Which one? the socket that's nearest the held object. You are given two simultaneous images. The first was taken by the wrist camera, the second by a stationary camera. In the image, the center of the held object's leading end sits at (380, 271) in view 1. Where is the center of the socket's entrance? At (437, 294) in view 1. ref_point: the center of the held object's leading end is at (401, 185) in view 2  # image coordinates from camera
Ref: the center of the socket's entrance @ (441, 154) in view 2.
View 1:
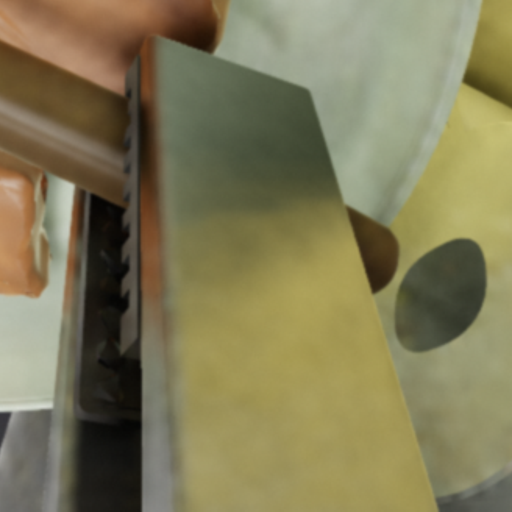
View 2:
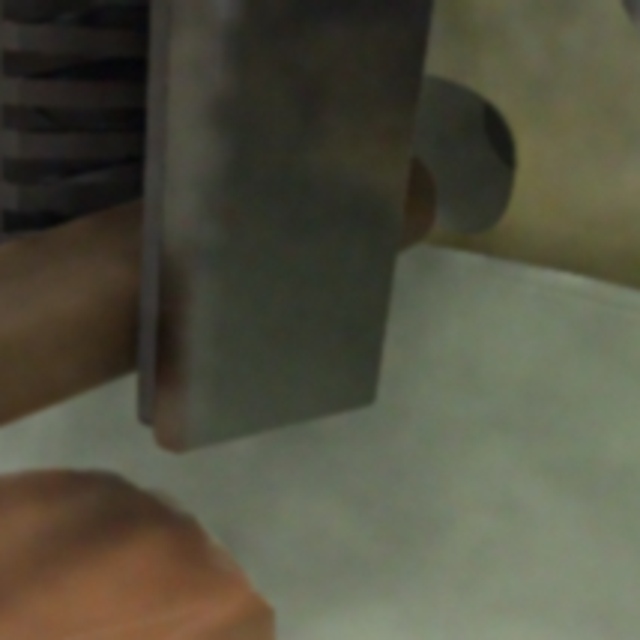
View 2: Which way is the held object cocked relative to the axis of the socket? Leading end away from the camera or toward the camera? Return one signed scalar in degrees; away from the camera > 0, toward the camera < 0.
0

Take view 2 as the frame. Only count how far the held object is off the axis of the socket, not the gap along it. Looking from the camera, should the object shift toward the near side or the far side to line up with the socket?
Far side

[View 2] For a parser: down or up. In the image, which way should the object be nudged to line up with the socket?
up

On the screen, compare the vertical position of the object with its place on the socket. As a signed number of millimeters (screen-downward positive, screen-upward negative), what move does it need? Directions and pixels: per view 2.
-1.6 mm

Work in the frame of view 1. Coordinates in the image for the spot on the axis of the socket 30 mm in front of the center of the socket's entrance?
(249, 211)

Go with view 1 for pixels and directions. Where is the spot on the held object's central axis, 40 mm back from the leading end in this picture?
(119, 152)

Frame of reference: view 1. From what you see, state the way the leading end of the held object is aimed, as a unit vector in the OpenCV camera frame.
[0.88, 0.41, 0.22]

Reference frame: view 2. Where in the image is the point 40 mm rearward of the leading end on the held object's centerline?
(80, 301)

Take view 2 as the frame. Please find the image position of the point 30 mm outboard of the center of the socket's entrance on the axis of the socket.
(234, 224)

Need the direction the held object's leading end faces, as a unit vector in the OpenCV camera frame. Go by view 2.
[0.62, -0.38, 0.69]

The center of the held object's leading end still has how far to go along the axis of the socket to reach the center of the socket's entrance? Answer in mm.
8.4 mm

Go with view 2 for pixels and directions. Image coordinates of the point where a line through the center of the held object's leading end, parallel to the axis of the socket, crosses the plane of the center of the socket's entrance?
(452, 167)

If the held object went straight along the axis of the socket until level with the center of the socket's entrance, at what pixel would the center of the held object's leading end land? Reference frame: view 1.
(429, 293)
